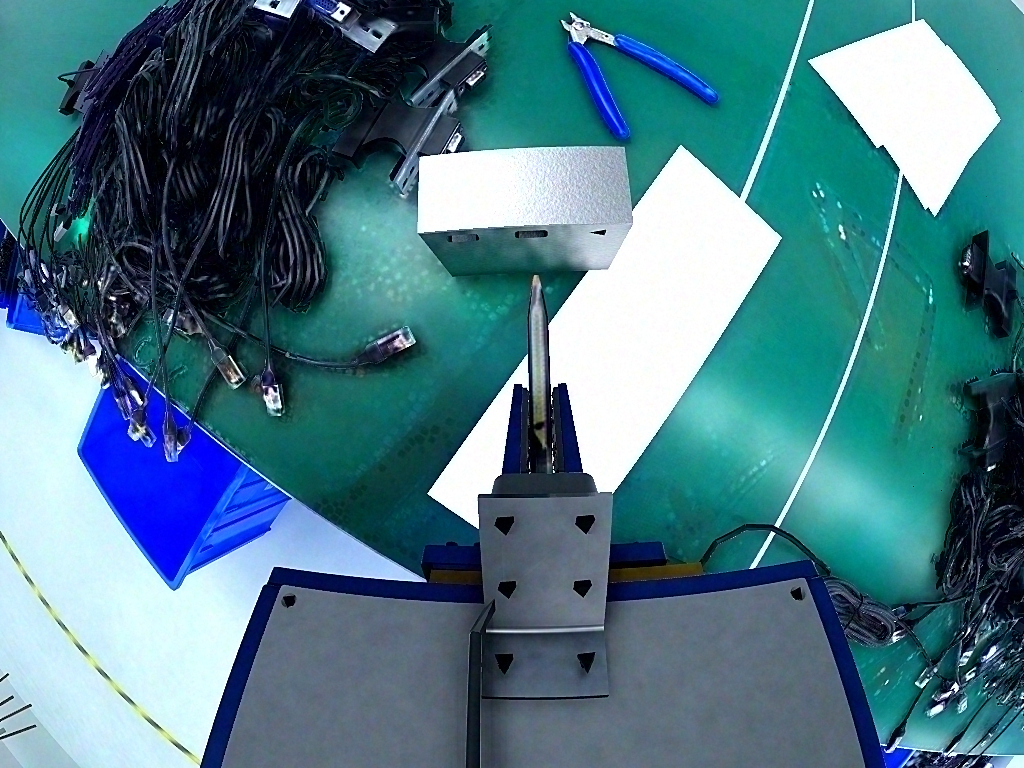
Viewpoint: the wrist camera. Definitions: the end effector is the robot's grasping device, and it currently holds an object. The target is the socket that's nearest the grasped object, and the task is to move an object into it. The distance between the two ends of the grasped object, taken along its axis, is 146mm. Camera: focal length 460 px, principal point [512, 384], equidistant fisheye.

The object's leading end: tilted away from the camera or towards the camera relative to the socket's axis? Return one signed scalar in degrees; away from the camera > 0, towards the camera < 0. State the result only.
0
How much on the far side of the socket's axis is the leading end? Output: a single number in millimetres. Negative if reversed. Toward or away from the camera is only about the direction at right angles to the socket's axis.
-0.8
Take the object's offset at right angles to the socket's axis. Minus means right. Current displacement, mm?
-1.5 mm
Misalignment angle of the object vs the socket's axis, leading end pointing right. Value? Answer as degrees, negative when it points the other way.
0
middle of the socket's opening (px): [531, 234]
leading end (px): [536, 275]
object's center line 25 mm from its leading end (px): [538, 328]
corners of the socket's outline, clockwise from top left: [514, 231], [547, 230], [547, 237], [515, 238]
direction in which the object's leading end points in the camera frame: [-0.03, -1.00, 0.02]
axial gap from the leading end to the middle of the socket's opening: 20.7 mm
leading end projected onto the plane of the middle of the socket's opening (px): [534, 233]
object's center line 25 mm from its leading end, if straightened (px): [538, 328]
